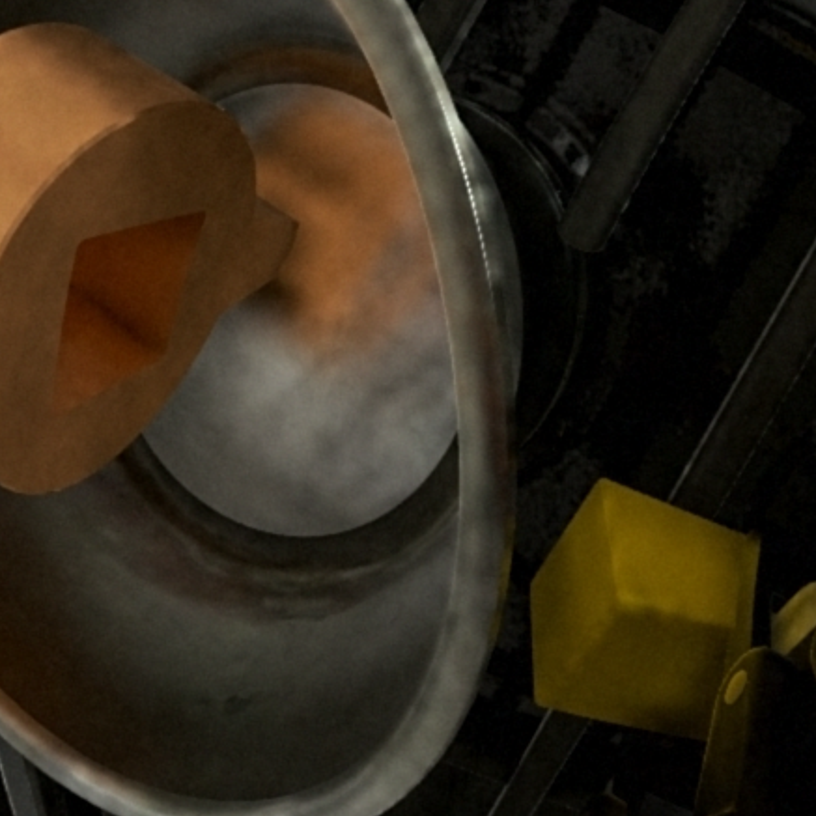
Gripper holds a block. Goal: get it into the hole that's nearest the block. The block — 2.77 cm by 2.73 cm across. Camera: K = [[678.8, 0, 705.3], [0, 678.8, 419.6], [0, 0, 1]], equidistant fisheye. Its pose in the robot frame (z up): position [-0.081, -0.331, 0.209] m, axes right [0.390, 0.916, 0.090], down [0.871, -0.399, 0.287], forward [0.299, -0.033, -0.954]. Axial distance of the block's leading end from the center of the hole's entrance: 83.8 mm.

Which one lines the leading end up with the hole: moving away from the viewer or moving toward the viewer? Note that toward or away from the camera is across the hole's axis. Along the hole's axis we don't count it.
toward
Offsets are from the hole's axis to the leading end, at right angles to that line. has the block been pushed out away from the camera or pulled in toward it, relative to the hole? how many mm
pushed out away from the camera, 5.1 mm
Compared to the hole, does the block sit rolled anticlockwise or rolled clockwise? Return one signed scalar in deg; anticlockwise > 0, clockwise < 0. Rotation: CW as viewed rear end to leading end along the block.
1.7
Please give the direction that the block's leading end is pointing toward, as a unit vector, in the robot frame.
[-0.79, -0.57, 0.24]
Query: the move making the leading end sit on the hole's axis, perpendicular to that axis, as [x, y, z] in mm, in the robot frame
[-1.2, 1.8, 4.7]
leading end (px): (566, 588)
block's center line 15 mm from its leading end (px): (647, 614)
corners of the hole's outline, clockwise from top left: (78, 240), (208, 210), (164, 358), (50, 420)
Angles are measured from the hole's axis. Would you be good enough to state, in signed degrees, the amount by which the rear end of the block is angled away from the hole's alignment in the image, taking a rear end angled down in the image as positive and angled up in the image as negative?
-9.1°
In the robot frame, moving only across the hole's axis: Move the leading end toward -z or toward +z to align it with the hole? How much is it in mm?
4.7 mm +z
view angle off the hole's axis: 57.0 deg
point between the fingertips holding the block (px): (746, 611)
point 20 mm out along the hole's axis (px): (211, 373)
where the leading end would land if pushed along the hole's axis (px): (140, 316)
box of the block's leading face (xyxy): [528, 473, 619, 707]
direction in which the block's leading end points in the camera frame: [-0.81, -0.39, -0.44]
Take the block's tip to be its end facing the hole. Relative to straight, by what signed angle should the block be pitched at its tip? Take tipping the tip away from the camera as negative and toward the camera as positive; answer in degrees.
-10.8°
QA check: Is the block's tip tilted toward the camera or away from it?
The tip is tilted 10.8° toward the camera.
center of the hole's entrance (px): (126, 309)
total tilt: 14.1 deg
